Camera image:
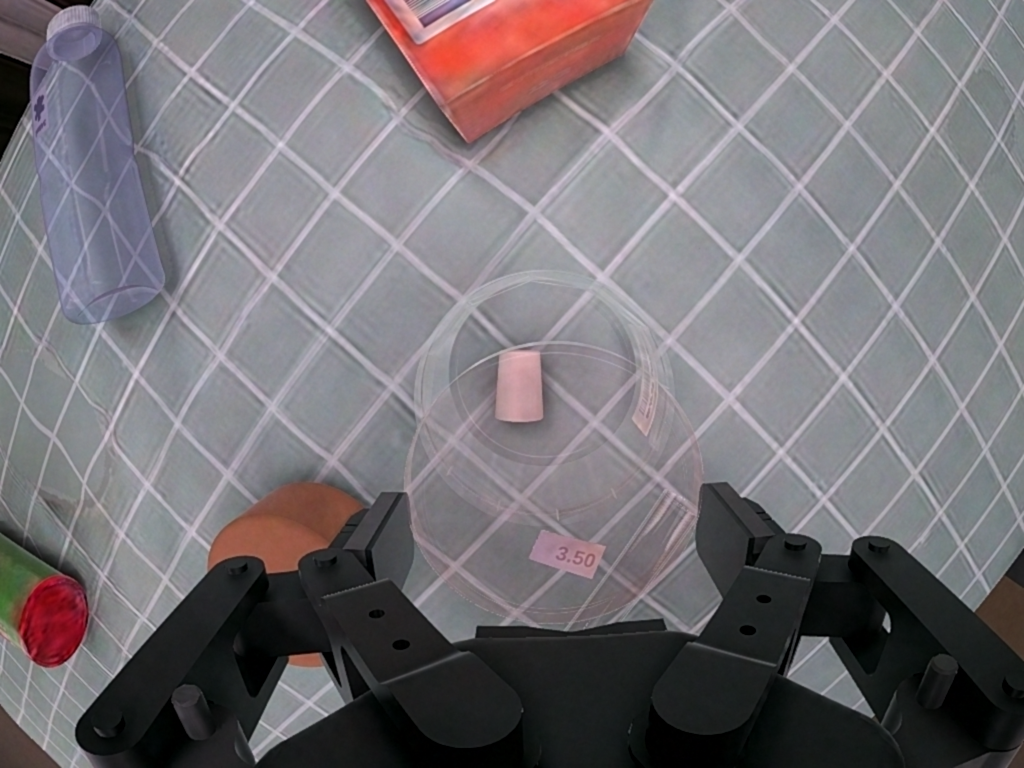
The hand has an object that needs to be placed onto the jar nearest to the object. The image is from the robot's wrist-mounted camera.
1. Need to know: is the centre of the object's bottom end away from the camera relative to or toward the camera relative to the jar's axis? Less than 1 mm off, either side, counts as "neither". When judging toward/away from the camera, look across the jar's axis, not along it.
away
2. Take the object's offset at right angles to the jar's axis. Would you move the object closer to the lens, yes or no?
Yes
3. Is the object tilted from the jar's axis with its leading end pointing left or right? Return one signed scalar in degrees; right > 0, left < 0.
0
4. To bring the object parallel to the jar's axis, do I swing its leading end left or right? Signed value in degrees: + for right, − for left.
0
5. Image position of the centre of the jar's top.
[544, 404]
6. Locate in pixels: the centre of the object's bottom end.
[554, 486]
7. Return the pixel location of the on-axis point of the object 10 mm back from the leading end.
[555, 499]
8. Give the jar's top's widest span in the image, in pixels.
249 px
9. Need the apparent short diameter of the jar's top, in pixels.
241 px
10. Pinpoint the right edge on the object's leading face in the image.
[694, 469]
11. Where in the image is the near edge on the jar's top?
[530, 275]
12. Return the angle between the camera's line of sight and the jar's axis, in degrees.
12°
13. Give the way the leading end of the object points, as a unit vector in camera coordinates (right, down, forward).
[0.04, -0.16, 0.99]
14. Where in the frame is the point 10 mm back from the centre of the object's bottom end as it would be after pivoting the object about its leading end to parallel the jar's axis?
[555, 499]
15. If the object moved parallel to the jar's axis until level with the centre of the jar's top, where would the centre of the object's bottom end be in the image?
[552, 474]
